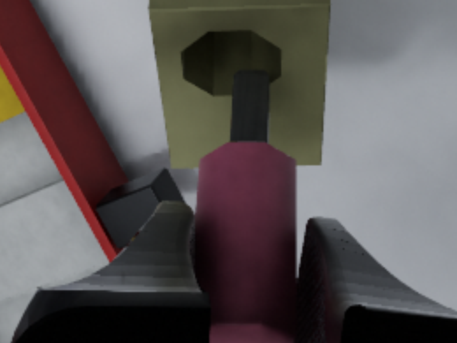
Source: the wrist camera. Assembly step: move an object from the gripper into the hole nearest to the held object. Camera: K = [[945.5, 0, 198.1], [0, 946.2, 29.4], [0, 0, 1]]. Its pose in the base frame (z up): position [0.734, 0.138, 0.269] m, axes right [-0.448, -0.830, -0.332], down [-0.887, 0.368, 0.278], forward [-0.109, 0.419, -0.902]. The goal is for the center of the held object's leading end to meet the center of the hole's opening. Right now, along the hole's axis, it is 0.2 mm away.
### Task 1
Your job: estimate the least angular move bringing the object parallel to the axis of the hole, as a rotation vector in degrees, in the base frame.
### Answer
[3, -1, 2]

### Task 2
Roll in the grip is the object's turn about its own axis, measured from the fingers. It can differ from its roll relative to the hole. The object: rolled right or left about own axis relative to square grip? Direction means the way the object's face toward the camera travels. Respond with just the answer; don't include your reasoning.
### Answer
left

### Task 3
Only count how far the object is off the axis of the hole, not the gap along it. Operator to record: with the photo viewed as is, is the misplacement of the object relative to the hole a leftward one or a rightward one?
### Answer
Rightward

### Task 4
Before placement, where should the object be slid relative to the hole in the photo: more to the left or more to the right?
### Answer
It should be slid more to the left.

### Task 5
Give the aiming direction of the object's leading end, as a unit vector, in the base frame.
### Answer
[0.56, -0.05, -0.83]

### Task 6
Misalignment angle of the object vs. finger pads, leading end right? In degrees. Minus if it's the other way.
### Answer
0

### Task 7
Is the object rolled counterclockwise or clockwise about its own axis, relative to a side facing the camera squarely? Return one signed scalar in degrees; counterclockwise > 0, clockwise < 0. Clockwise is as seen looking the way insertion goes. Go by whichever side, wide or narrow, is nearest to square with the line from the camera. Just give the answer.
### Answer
+4

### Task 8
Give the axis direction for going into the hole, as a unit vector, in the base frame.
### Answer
[0.57, 0.00, -0.82]

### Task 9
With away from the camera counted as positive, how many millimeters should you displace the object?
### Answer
-4.3 mm

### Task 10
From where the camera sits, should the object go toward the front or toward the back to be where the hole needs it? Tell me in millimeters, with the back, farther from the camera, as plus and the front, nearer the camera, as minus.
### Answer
-4.3 mm

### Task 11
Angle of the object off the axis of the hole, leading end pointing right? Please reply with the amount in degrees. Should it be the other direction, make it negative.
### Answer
+3

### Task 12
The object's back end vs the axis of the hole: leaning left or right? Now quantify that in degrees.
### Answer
left, 3°

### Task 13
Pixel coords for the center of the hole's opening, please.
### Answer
[231, 64]

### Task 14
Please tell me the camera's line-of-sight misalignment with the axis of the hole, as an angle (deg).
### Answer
49°

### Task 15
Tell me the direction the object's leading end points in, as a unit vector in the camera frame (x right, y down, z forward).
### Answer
[0.07, -0.75, 0.66]

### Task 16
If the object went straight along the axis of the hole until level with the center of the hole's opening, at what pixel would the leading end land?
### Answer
[252, 76]

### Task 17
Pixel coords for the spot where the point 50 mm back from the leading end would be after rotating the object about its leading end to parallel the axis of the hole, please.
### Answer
[258, 277]

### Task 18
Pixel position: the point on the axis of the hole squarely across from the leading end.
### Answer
[231, 65]
